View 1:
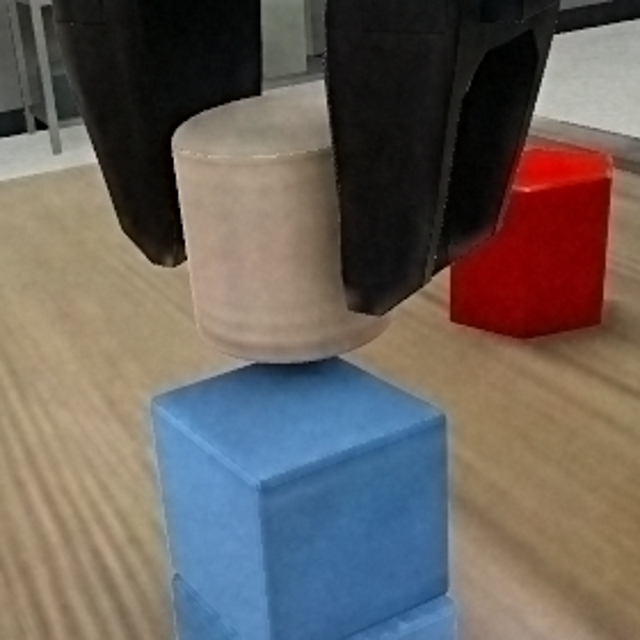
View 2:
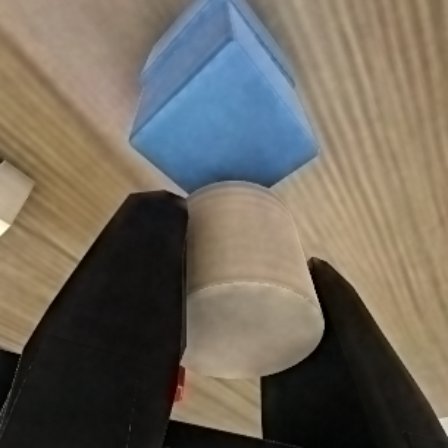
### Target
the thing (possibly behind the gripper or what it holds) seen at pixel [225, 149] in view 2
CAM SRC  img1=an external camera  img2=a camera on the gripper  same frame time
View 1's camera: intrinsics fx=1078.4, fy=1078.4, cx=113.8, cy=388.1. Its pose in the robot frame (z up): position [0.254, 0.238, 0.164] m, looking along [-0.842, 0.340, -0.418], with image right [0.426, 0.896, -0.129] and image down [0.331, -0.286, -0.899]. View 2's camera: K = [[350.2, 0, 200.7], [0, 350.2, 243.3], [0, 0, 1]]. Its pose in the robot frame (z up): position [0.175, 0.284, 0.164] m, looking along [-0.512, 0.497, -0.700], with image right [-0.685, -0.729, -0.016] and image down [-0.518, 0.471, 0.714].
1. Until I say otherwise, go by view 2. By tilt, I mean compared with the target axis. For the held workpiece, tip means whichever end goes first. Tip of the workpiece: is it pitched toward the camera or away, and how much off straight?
Away, 4.5°

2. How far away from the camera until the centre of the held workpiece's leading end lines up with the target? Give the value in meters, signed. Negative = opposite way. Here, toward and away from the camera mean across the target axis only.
-0.0197

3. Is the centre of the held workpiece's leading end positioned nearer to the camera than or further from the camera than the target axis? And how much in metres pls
0.0197 m further

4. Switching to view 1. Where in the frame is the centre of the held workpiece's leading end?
[295, 317]

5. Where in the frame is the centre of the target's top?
[289, 401]

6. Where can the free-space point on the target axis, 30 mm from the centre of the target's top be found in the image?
[274, 178]

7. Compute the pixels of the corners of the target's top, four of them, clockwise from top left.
[142, 395], [314, 339], [452, 408], [257, 481]

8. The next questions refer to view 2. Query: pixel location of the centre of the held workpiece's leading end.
[230, 232]

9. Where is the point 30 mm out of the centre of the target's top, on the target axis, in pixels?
[231, 258]

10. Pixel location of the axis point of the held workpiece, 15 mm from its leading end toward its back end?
[234, 278]

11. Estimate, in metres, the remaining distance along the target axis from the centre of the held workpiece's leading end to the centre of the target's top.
0.0039 m

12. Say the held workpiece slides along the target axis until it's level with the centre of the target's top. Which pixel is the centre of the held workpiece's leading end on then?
[229, 221]

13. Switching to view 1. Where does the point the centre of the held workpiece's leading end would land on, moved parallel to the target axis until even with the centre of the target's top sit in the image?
[296, 342]
